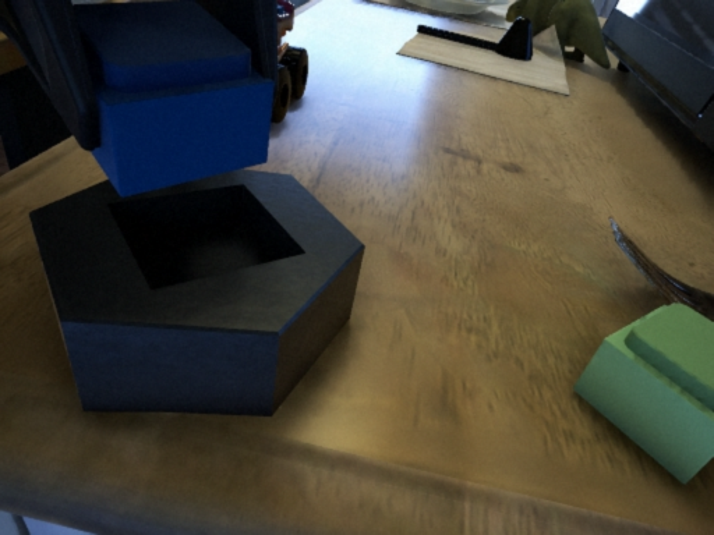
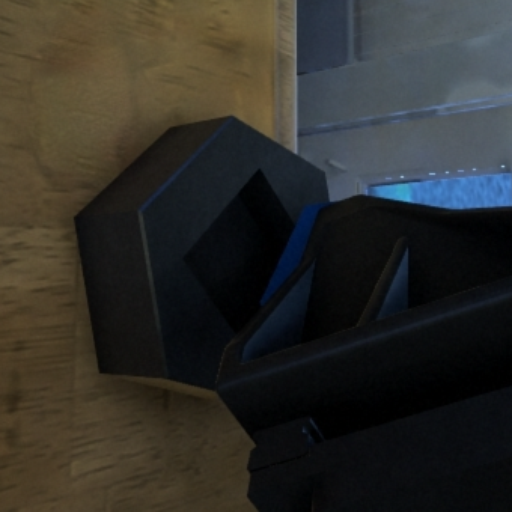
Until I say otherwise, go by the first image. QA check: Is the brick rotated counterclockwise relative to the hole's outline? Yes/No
Yes

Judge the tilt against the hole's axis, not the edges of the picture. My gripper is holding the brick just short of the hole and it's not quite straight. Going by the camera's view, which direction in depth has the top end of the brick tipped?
Toward the camera

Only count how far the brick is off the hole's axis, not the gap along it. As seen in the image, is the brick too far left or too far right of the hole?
Too far left

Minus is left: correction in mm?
7.5 mm

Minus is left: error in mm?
-7.5 mm

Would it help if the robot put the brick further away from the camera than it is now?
No
